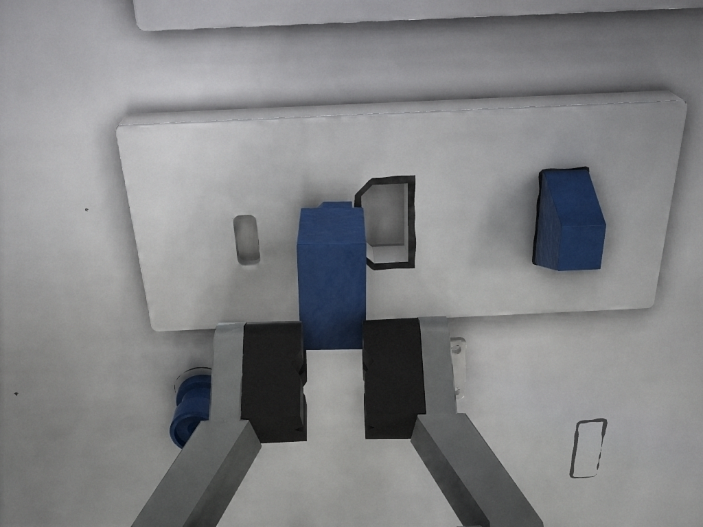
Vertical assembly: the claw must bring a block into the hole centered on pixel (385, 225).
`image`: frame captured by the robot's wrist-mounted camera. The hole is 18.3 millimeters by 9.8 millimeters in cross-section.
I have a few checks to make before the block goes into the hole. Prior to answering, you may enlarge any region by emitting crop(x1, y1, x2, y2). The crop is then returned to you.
crop(210, 90, 470, 350)
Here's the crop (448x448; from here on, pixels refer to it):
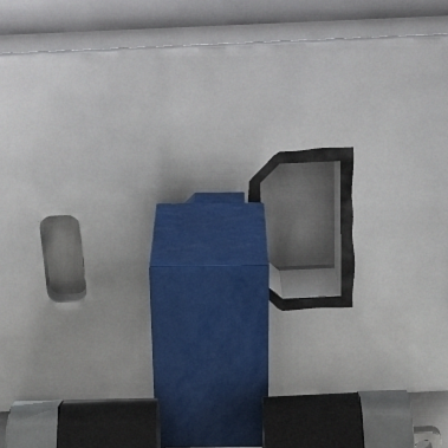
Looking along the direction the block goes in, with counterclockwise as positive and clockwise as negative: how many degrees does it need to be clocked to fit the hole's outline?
2°
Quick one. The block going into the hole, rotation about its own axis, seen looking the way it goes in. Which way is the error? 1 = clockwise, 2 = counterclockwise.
1
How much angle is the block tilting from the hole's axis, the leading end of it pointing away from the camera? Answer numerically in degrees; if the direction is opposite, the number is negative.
1
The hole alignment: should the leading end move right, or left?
Right
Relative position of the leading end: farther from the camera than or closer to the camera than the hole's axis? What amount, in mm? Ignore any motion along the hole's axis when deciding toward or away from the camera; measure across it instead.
1.5 mm closer
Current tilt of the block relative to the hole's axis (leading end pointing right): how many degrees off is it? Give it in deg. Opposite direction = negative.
1
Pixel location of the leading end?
[212, 257]
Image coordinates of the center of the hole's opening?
[301, 233]
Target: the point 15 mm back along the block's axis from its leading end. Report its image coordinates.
[211, 315]
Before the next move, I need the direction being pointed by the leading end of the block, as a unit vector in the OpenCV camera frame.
[-0.02, -0.44, 0.90]
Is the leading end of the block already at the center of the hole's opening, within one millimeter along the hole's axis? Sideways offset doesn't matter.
No
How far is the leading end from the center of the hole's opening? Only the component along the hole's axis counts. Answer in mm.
7.5 mm
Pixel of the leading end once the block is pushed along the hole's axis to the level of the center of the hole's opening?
[211, 231]
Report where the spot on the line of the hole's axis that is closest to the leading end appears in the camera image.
[305, 259]
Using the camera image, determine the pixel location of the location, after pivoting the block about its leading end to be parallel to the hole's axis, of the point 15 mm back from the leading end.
[213, 317]
